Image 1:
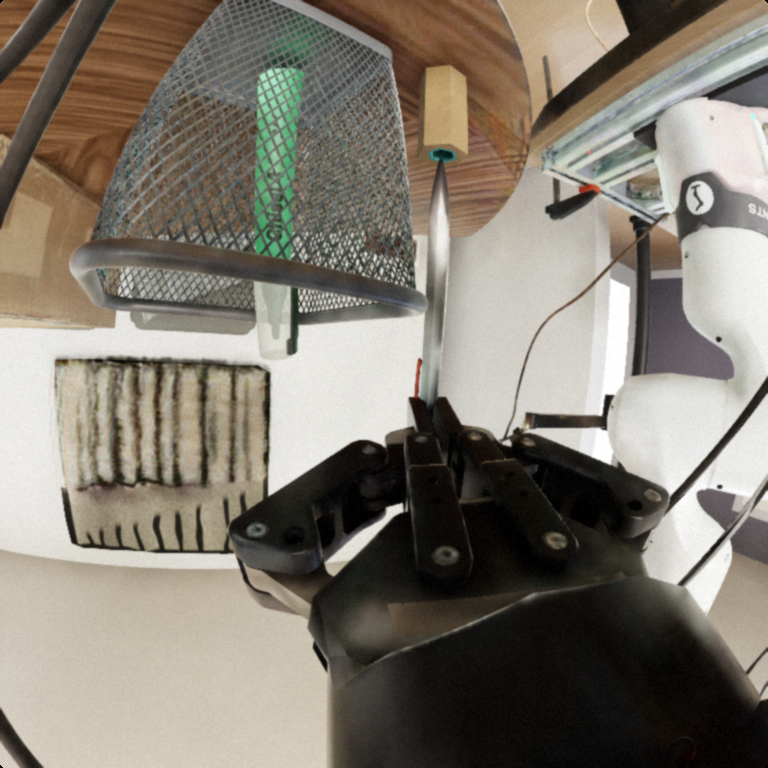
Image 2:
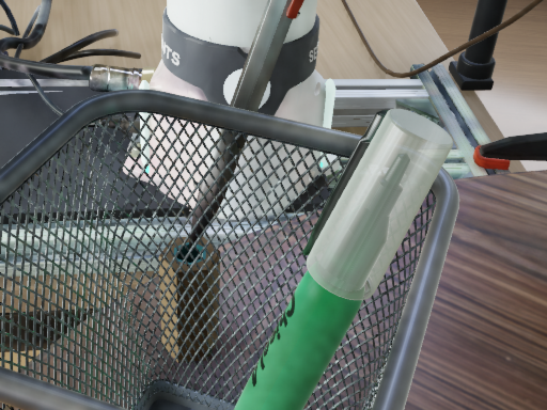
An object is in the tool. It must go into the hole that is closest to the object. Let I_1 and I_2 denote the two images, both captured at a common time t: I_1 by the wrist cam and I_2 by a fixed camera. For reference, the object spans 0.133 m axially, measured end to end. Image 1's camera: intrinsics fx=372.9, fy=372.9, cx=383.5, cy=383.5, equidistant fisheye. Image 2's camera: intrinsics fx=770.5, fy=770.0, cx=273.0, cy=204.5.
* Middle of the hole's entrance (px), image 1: (442, 155)
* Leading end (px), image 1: (441, 159)
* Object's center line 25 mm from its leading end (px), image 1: (439, 220)
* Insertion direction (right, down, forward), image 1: [0.06, -0.99, -0.08]
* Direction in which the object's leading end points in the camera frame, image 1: [0.02, -0.92, -0.40]
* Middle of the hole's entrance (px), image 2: (189, 253)
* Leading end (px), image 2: (190, 250)
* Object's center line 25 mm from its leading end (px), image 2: (214, 186)
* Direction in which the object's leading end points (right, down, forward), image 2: [-0.35, 0.83, 0.44]
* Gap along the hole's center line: 1.7 mm
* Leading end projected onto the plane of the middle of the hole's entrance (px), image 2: (190, 253)
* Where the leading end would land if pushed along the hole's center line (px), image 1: (441, 155)

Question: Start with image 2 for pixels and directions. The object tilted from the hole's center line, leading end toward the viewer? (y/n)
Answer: Yes

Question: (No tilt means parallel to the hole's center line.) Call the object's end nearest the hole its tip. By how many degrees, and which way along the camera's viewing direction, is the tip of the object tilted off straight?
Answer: 7° toward the camera

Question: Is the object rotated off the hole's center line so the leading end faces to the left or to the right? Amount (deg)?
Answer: 18° left

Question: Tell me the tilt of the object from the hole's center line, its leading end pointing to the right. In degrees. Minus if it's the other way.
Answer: -18

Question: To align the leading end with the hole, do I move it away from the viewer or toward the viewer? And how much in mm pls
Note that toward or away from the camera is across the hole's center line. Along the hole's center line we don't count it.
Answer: 0.3 mm away
